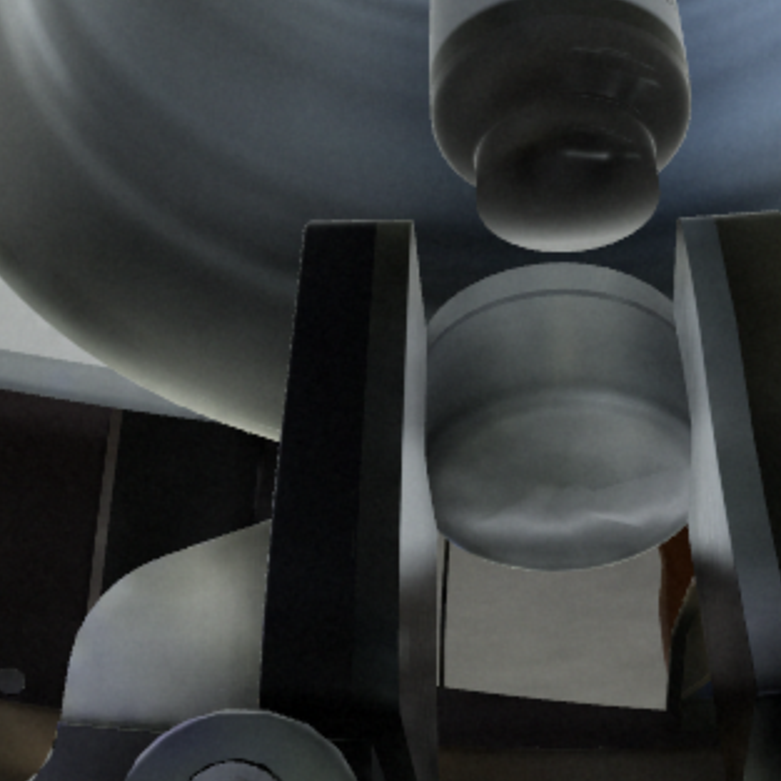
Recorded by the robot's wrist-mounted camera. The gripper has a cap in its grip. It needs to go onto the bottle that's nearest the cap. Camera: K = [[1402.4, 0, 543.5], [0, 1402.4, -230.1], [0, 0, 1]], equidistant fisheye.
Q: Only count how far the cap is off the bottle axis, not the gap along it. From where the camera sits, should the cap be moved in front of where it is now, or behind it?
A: behind

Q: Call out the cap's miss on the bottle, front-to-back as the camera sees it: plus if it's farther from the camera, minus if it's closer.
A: -2.8 mm

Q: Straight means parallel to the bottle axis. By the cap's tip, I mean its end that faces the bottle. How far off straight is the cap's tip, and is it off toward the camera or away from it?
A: 15°, away from the camera

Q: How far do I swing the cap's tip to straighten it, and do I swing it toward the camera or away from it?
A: 15°, toward the camera

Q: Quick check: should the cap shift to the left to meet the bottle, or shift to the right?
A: It should shift to the right.

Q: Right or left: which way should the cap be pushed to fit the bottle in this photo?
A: It should be pushed to the right.

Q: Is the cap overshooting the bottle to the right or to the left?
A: left
